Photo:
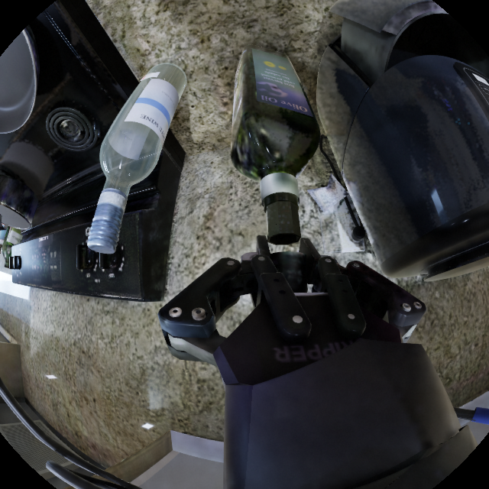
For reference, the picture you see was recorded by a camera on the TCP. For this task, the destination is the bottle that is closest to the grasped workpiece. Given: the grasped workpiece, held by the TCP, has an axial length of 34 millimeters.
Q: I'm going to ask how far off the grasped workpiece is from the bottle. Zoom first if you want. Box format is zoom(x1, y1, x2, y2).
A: zoom(230, 210, 330, 310)
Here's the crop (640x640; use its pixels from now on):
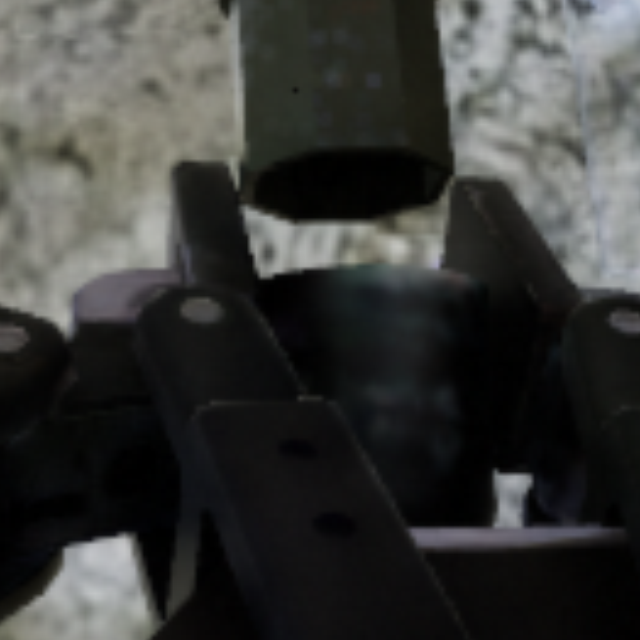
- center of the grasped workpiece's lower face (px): x=358, y=299
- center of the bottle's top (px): x=345, y=188
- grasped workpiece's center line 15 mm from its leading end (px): x=361, y=425
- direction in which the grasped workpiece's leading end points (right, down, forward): [0.02, -0.95, 0.30]
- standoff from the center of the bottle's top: 11.1 mm
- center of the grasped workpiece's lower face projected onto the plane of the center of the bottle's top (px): x=352, y=210
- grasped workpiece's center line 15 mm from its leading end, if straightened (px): x=366, y=424

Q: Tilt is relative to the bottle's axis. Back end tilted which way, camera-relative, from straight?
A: Away from the camera.

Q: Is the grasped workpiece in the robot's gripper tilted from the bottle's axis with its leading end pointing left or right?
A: right

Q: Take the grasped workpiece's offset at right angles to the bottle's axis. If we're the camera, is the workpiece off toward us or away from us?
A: away from us

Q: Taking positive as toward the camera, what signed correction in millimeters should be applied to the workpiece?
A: +7.6 mm

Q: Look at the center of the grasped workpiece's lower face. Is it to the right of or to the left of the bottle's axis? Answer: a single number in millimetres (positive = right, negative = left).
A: 0.6
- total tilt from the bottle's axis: 3°
